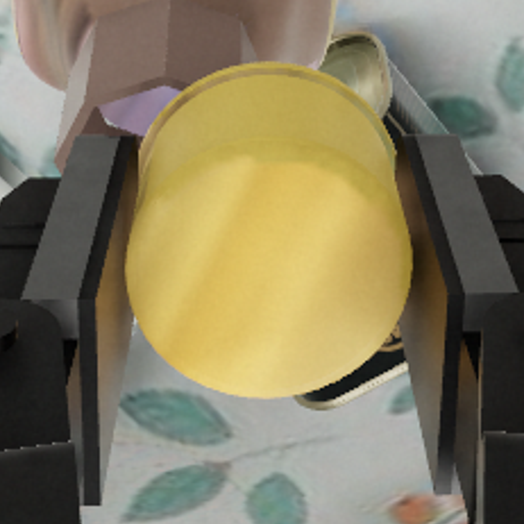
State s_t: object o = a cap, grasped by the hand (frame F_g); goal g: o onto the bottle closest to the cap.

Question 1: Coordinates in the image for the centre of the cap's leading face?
(267, 186)
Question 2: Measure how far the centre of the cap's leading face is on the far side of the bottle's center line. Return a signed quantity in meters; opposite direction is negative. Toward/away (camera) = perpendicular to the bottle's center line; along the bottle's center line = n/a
-0.0009
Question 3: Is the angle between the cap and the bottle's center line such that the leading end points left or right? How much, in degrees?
Right, 1 deg
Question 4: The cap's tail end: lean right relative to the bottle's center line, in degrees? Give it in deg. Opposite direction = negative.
-1
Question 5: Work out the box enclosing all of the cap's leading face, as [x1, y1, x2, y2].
[132, 60, 399, 306]
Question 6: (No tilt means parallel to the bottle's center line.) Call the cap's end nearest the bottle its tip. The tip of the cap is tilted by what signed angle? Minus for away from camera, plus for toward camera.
-15°
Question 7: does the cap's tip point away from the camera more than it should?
yes
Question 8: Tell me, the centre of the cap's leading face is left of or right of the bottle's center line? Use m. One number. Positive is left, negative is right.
-0.0129
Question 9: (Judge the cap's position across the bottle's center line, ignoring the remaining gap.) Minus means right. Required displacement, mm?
12.9 mm
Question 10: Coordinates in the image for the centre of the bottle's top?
(163, 163)
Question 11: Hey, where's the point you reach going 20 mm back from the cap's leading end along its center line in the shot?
(269, 267)
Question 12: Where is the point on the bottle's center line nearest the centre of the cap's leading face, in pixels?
(161, 193)
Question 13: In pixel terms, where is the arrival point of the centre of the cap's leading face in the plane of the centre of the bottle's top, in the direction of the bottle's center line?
(266, 156)
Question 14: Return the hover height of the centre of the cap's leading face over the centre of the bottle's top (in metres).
0.0056 m
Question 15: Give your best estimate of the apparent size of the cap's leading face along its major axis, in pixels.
267 px
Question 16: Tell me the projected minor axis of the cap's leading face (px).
243 px
